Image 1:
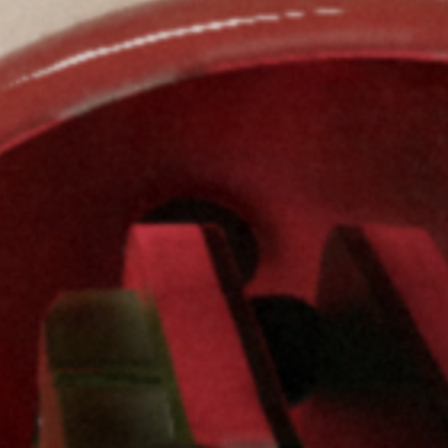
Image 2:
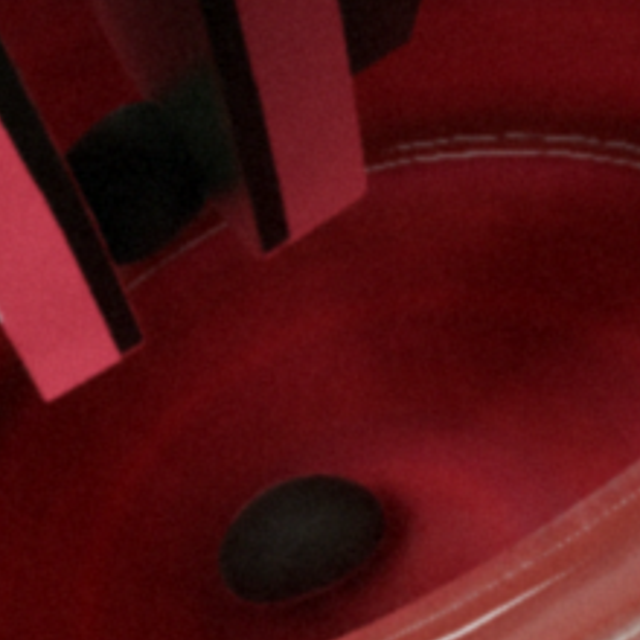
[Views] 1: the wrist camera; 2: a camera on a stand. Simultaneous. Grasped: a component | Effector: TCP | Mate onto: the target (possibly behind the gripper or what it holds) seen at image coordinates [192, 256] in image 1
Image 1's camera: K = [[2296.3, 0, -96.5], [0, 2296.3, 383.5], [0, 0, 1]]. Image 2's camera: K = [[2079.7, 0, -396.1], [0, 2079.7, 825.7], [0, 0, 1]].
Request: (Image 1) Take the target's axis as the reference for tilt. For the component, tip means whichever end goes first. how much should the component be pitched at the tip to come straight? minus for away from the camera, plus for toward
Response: -5°
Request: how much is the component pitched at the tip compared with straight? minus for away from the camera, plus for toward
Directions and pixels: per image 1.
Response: +5°
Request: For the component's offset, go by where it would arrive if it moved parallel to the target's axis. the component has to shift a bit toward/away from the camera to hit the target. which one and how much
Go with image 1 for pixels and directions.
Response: away, 4.5 mm
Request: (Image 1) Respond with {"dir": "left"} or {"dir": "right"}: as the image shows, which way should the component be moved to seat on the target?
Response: {"dir": "left"}
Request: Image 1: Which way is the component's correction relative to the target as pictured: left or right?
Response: Left
